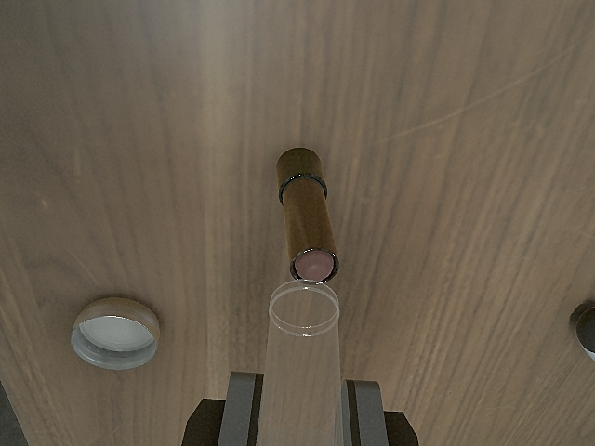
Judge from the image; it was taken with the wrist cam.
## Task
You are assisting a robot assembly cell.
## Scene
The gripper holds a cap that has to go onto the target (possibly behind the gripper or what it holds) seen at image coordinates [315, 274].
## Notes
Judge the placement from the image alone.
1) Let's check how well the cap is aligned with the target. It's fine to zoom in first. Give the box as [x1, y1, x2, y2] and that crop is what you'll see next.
[190, 240, 390, 440]
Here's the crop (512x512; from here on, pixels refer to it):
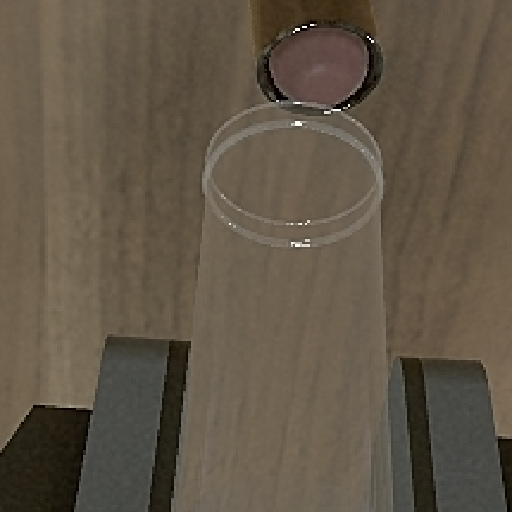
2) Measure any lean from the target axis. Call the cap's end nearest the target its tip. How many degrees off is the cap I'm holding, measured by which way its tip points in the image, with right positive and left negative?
6°
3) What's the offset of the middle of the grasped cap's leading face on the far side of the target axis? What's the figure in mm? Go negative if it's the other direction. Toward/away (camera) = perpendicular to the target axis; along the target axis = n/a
-5
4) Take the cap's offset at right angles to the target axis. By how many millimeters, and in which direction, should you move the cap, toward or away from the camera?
5 mm away from the camera
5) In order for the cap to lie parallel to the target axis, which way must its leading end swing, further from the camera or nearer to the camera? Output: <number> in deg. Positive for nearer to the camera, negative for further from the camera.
1
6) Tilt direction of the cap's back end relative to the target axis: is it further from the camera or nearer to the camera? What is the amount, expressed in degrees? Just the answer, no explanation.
1° nearer
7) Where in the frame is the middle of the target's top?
(323, 89)
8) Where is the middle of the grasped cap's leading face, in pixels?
(293, 164)
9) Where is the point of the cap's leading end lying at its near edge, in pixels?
(283, 99)
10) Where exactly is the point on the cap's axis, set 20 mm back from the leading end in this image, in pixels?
(289, 326)
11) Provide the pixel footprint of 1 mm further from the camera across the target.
6.3
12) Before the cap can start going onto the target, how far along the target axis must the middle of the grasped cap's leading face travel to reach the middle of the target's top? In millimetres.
15 mm
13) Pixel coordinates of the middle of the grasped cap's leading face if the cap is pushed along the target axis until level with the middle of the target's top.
(281, 64)
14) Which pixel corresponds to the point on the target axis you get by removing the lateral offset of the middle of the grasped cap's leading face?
(339, 189)
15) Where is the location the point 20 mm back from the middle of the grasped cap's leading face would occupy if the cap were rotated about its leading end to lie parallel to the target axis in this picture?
(314, 327)
